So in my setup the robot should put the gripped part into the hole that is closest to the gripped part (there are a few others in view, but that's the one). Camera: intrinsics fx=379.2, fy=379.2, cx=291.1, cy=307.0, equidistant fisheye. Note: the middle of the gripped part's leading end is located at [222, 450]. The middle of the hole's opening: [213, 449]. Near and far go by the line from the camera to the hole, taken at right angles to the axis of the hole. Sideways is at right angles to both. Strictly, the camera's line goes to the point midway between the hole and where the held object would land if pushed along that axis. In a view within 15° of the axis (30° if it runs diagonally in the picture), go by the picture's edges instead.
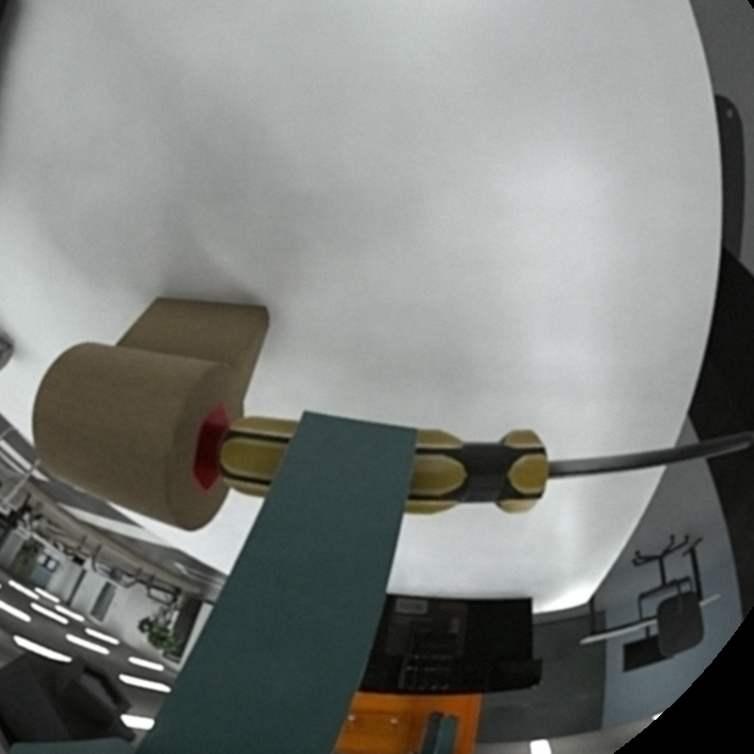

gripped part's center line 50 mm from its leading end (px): [421, 471]
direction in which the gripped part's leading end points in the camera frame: [-0.97, -0.03, 0.25]
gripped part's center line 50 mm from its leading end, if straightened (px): [419, 480]
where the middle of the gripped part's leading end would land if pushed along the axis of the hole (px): [203, 446]
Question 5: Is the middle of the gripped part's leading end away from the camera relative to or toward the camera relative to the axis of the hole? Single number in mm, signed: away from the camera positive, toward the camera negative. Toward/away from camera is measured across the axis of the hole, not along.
-7.6
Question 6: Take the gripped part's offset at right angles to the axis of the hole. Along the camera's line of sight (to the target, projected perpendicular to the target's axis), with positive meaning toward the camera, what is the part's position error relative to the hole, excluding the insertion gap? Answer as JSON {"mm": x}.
{"mm": 7.6}
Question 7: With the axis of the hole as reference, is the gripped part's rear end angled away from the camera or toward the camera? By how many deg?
toward, 1°
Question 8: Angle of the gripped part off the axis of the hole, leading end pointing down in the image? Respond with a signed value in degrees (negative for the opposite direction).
2
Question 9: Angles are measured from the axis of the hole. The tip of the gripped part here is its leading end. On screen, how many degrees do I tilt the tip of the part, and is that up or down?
2°, up
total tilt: 3°
